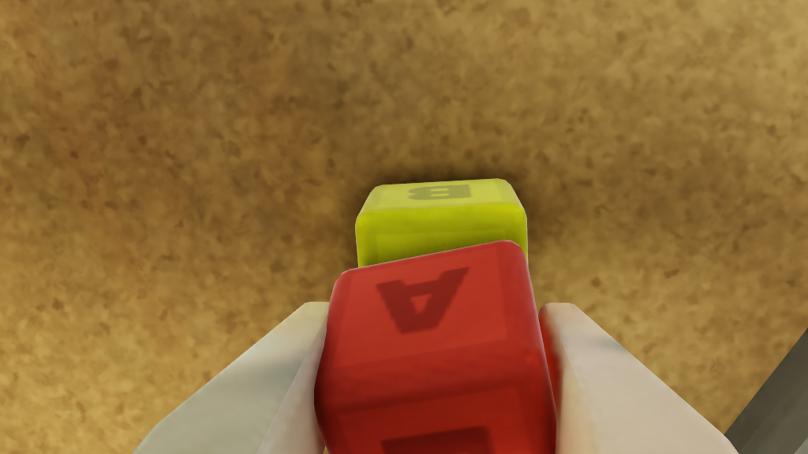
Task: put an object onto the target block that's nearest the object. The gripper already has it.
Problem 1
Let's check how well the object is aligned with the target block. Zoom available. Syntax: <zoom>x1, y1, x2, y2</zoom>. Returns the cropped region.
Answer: <zoom>220, 34, 640, 454</zoom>
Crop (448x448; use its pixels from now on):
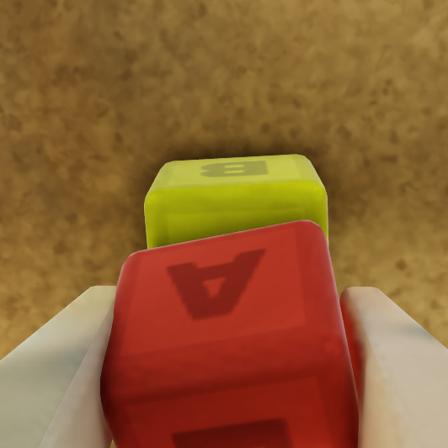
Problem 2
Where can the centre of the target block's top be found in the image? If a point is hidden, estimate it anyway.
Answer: [238, 276]
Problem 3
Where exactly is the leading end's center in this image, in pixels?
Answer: [240, 310]
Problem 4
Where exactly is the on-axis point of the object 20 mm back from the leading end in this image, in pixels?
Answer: [240, 388]
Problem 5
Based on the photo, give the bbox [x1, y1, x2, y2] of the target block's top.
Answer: [146, 188, 327, 359]
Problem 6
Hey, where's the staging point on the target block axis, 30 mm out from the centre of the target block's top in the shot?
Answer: [239, 343]
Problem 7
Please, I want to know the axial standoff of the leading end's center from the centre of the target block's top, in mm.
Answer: 8.8
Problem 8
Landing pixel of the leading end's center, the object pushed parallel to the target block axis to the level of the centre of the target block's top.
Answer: [240, 292]
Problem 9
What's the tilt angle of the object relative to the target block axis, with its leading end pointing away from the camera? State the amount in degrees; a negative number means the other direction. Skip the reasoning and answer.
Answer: -14.4
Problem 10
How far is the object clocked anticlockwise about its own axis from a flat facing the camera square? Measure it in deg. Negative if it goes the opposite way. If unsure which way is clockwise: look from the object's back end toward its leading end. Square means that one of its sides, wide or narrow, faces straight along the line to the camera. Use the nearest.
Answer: 12.9
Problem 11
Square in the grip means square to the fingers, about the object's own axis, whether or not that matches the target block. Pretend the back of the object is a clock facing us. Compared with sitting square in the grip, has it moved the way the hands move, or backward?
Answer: It has moved backward, 12.5°.
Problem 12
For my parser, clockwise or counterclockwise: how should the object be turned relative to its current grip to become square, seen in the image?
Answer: clockwise
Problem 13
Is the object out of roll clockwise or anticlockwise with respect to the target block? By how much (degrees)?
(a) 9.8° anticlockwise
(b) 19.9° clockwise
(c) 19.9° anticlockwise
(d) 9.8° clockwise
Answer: a
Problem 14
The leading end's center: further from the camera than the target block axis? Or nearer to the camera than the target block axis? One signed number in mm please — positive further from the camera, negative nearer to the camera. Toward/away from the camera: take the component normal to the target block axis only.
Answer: 3.2
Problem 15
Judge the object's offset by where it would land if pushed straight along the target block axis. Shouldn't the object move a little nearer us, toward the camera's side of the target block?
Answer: Yes
